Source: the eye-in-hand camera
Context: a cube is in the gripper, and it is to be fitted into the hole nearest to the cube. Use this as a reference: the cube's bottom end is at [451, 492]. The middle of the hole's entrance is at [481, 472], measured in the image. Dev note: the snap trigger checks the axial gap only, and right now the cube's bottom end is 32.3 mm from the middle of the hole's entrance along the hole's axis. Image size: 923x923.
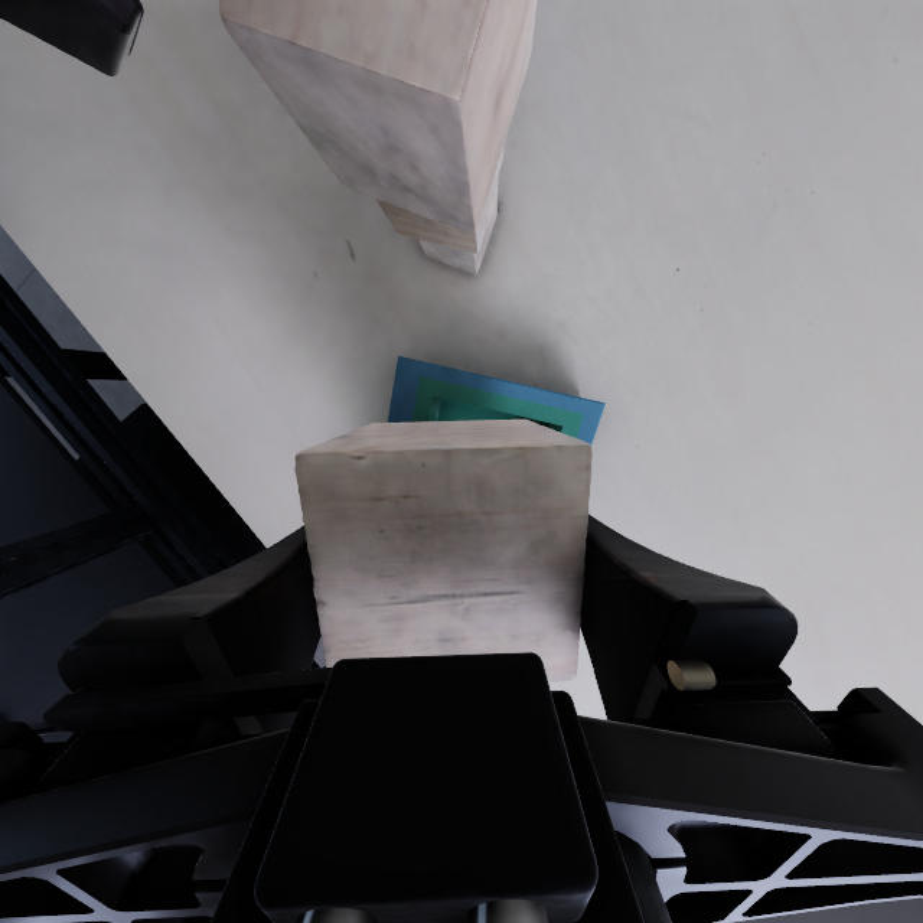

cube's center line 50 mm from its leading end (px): [450, 534]
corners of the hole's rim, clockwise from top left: [432, 395], [562, 425], [527, 542], [409, 512]
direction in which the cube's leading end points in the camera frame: [-0.02, -0.22, 0.97]
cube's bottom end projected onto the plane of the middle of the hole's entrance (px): [458, 476]
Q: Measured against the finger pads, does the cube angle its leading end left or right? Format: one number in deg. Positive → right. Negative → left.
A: 0
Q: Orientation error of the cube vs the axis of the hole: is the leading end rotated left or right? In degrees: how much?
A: left, 7°
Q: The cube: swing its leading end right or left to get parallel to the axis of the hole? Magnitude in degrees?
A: right, 7°
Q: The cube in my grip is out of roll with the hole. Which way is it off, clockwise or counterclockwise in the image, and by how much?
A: Counterclockwise, by 14°.
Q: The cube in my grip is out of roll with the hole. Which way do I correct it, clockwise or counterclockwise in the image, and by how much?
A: Clockwise, by 14°.
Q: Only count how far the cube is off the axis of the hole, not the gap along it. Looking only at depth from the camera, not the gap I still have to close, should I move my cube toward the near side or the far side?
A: Toward the near side.
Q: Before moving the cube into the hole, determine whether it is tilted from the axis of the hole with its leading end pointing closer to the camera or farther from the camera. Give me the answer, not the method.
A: farther
